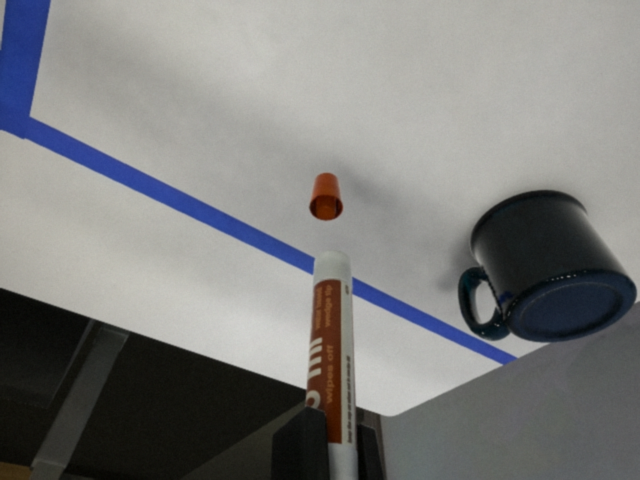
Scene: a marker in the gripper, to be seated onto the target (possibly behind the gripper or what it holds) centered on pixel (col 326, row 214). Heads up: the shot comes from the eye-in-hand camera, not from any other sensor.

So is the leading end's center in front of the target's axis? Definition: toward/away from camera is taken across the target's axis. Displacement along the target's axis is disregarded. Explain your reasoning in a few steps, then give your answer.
Leading end at (332, 262), target at (326, 214)
Gap along the axis ≈ 33.0 mm
Pushed straight on, it lands at (332, 217)
Its miss has a component of 3.1 px away from the viewer
Scale that way ≈ 1.45 px/mm
Offset = 3.1 / 1.45 = 2.1 mm
Answer: no
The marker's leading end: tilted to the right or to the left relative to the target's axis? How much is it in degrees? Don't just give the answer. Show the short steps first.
Leading end at (332, 262)
50 mm back along its center line: (331, 361)
If it were straight, that would be at (332, 360)
The difference has a component of 1.5 px to the left
At about 2.67 px/mm, that's 1.5 / 2.67 = 0.6 mm
Its back end leans asin(0.6 / 50) = 1° that way, so its leading end points to the right
Answer: right, 1 deg
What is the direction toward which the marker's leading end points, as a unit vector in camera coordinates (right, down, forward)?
[0.04, -0.69, 0.72]
